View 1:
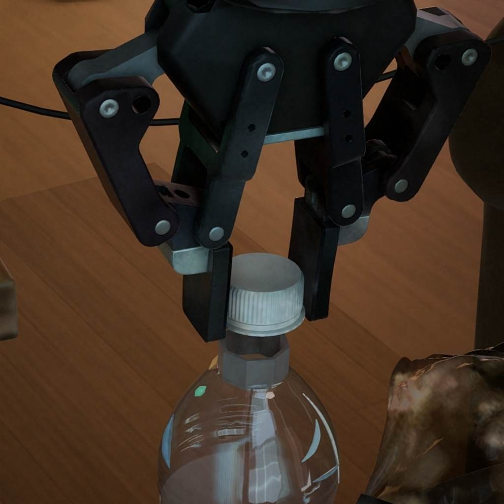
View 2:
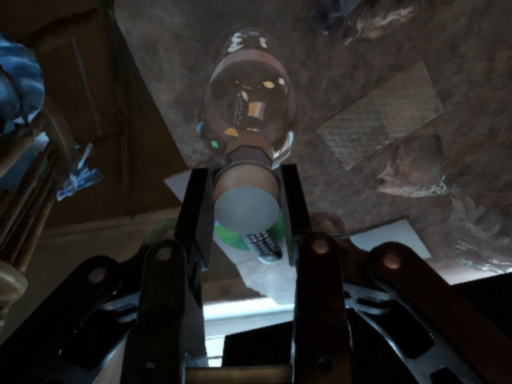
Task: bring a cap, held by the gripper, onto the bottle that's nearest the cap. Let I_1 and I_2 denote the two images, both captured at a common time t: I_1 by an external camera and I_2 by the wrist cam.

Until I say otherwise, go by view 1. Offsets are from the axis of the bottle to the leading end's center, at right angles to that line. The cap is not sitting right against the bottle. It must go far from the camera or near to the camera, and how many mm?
Far from the camera, by 3.0 mm.
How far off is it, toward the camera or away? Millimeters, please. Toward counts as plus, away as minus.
+3.0 mm
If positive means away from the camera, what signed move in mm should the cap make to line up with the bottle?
+3.0 mm
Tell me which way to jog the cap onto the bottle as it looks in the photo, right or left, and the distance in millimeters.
Left, 1.1 millimeters
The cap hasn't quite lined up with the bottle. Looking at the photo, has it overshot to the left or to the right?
It has overshot to the right.
